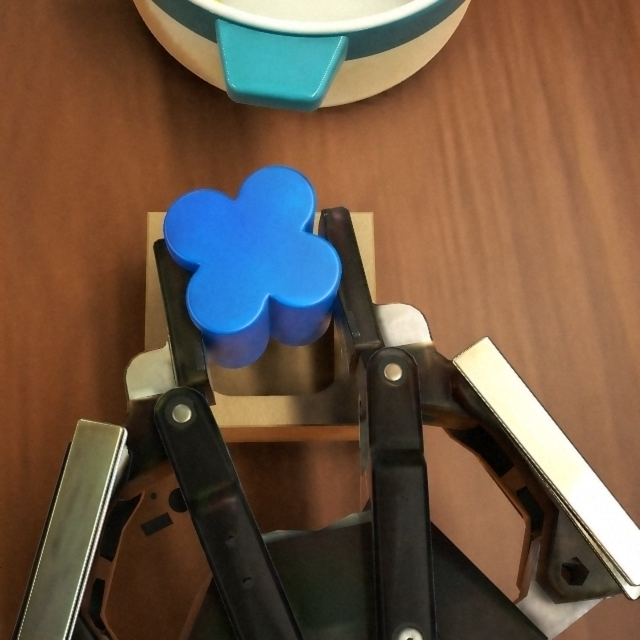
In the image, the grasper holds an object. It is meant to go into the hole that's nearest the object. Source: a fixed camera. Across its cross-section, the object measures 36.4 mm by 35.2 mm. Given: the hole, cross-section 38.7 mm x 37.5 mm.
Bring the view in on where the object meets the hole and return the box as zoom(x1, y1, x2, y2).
zoom(90, 200, 380, 490)
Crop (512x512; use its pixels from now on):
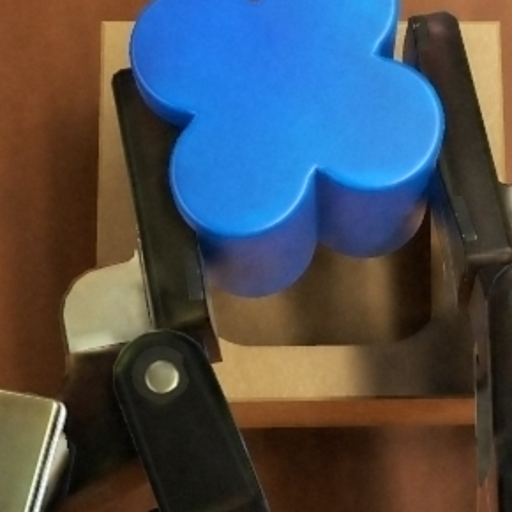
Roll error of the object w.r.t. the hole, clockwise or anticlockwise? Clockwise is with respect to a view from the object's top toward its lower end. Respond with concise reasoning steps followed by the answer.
Across its lower end, its midline runs from [177, 207] to [404, 129]
Matched to the hole, that would run from [171, 169] to [411, 167]
So it's rolled about 19° anticlockwise
Answer: Anticlockwise
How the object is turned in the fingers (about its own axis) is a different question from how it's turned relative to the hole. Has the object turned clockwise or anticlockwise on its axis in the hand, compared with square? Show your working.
Across its lower end, its midline runs from [177, 207] to [404, 129]
Square in the fingers, that would run from [173, 190] to [409, 146]
So it's rolled about 8° anticlockwise
Answer: Anticlockwise
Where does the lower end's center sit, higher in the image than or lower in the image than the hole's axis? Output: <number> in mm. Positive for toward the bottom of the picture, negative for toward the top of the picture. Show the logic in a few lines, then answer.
Lower end at [291, 168], hole at [317, 223]
Gap along the axis ≈ 4.2 mm
Pushed straight in, it lands at [292, 175]
Its miss has a component of 48.4 px toward the top of the picture
Scale that way ≈ 6.35 px/mm
Offset = 48.4 / 6.35 = 7.6 mm
Answer: -7.6
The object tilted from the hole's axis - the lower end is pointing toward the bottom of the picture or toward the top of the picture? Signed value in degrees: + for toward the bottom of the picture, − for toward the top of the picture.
1
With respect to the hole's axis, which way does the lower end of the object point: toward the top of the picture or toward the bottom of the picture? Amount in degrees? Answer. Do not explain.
1° down
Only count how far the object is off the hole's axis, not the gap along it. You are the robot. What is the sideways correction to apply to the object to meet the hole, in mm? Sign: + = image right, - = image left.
+3.9 mm
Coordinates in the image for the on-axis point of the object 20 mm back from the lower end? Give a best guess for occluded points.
[289, 129]
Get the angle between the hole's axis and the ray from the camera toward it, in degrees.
13
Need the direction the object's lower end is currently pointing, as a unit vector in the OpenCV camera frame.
[-0.05, 0.24, 0.97]
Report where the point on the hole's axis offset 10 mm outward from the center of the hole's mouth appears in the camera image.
[317, 209]
